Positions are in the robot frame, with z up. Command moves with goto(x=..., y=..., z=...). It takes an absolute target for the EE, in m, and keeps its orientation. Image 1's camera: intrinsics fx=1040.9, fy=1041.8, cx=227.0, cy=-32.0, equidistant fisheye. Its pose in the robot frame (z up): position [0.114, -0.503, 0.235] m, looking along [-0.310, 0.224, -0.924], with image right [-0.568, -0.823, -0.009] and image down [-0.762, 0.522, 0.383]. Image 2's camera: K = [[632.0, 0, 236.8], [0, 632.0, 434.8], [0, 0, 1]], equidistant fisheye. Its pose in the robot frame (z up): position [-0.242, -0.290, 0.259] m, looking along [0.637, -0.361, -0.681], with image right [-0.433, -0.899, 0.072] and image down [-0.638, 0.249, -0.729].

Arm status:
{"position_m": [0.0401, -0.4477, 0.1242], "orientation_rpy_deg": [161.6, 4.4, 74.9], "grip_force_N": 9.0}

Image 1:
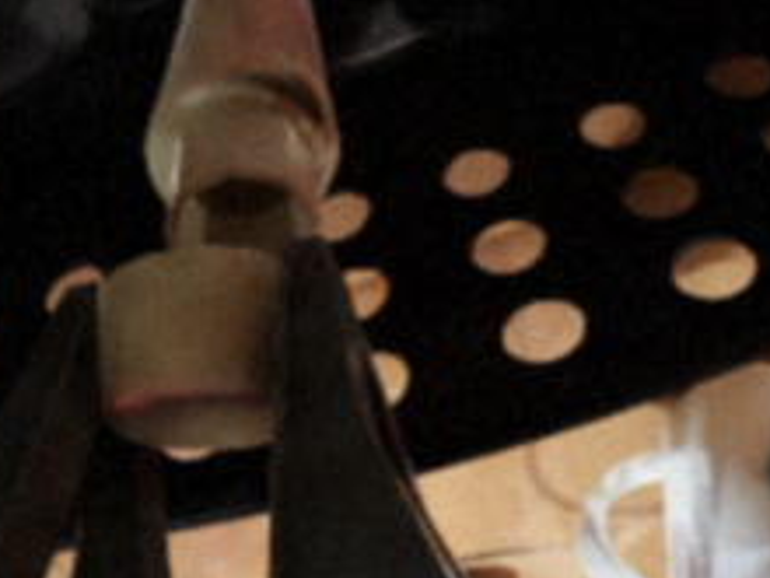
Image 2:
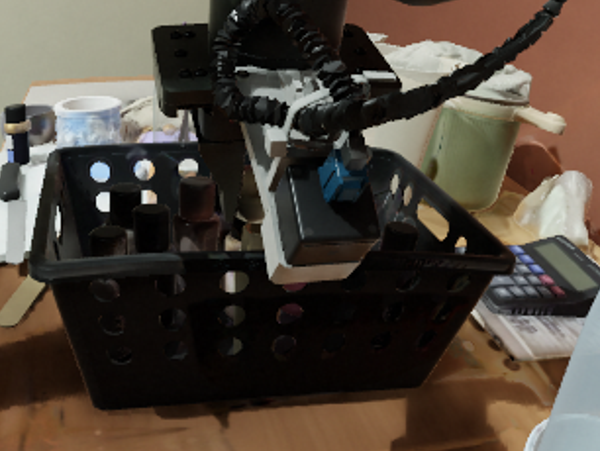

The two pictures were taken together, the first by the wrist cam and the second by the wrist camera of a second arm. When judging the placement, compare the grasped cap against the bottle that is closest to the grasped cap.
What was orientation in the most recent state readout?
[161.6, 4.4, 74.9]

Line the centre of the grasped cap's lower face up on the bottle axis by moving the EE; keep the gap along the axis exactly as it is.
goto(x=0.0370, y=-0.4523, z=0.1242)
